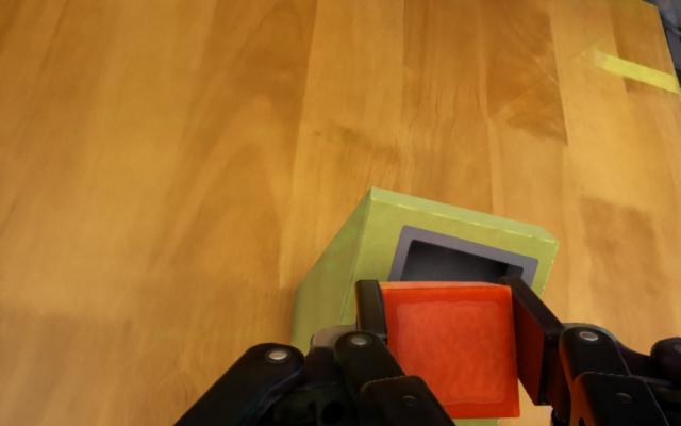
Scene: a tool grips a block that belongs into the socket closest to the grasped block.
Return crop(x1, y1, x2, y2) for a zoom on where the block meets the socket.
crop(230, 116, 540, 426)
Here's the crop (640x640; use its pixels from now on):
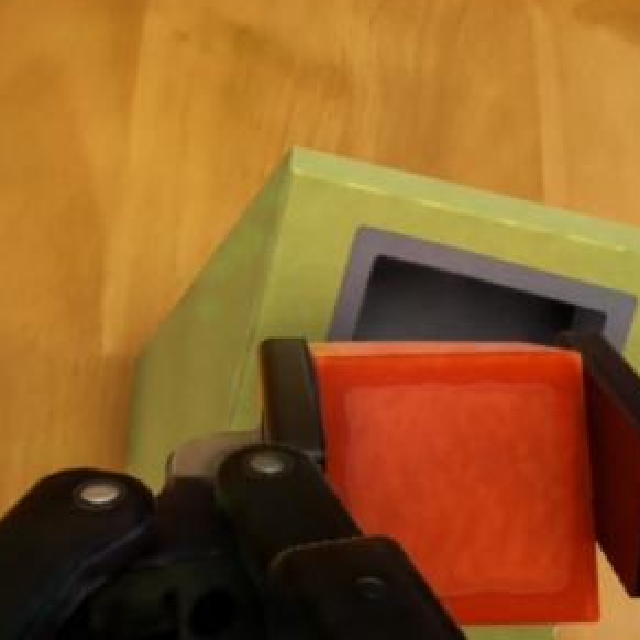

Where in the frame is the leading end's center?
[416, 457]

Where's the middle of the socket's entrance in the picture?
[460, 392]

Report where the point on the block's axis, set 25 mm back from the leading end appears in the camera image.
[450, 482]

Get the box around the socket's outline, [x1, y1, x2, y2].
[315, 253, 611, 525]

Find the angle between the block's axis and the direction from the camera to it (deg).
13°

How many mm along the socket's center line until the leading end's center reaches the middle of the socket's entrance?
17 mm

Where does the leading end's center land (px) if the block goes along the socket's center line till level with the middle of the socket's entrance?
[407, 415]

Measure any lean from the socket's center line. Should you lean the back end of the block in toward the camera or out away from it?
away

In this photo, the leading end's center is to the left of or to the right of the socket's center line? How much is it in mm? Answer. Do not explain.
left, 10 mm

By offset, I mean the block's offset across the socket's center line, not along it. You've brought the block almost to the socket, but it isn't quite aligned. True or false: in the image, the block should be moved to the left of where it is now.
False

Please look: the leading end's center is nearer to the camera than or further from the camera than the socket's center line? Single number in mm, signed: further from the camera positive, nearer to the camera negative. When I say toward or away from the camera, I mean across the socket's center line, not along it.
2

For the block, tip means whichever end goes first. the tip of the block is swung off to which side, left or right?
left

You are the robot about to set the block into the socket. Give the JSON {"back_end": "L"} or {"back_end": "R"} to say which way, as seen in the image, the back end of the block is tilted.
{"back_end": "R"}

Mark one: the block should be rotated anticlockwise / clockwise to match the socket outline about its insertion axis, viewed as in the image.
clockwise

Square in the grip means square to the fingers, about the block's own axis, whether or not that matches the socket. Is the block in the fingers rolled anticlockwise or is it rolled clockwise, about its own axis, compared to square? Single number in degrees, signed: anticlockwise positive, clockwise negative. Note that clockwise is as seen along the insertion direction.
1
